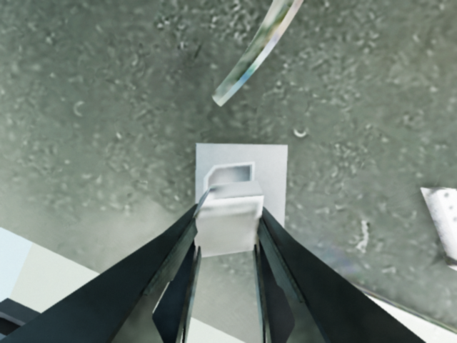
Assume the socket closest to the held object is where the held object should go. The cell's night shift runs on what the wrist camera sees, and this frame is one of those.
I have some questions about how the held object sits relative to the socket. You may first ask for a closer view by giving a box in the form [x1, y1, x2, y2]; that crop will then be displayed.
[160, 150, 290, 280]
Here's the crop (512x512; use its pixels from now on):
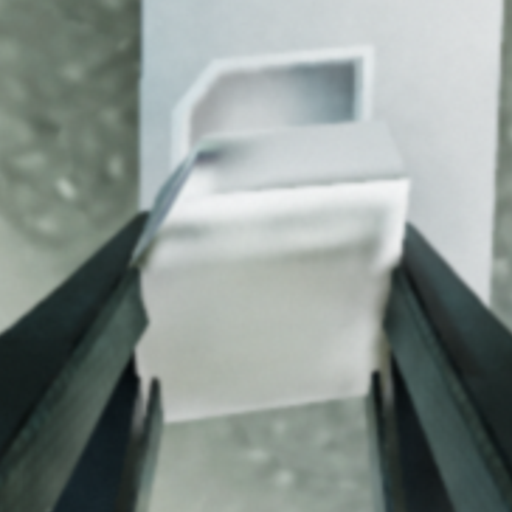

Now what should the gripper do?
Swing the held object's back end 12.4° up in the image, pivoting on its leading end. Shift the held object 6 mm up in the image. Then slide it straight in.

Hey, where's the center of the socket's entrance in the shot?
(269, 162)

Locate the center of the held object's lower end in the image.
(266, 240)

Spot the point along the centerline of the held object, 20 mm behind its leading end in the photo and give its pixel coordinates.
(263, 324)

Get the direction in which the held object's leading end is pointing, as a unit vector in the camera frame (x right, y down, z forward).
[0.02, -0.29, 0.96]

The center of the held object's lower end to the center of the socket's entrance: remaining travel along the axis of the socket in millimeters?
Can't tell exactly when looking along the axis: roughly 22 to 36 mm. A look from the side would help.

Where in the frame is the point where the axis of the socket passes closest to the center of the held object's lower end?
(267, 203)
